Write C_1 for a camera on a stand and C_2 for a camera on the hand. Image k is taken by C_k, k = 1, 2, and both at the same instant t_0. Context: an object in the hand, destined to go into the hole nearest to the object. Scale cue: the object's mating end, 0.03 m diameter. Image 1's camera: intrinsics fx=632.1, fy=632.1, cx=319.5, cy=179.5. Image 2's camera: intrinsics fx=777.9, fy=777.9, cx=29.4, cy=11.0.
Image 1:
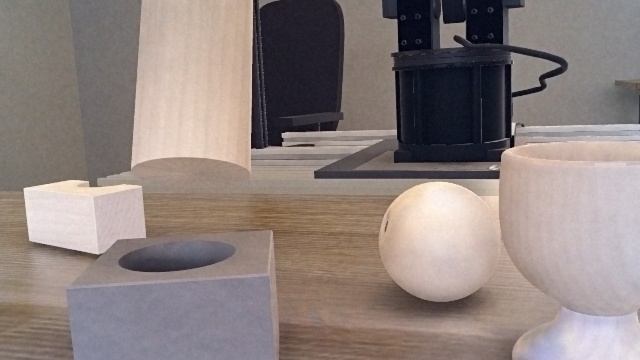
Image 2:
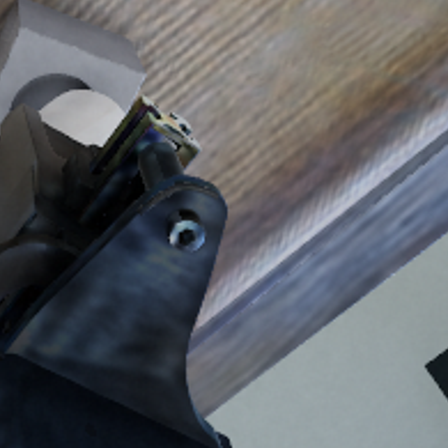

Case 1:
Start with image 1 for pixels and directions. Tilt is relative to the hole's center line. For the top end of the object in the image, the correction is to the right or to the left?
left
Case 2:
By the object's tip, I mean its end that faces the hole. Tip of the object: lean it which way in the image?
Right
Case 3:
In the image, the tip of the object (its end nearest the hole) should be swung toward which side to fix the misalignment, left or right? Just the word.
right
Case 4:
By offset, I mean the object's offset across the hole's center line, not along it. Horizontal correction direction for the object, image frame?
left
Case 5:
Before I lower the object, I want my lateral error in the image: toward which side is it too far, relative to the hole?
The right.
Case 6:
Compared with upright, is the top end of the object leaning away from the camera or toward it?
away
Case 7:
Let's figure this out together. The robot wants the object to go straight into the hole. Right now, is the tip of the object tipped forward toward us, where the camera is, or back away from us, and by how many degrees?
Forward toward us, 23 degrees.
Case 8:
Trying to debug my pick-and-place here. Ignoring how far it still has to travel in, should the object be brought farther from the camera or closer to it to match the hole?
Farther
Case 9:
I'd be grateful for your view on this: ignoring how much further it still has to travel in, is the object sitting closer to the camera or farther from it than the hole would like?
closer
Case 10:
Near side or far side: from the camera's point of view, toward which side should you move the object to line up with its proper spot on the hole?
Far side
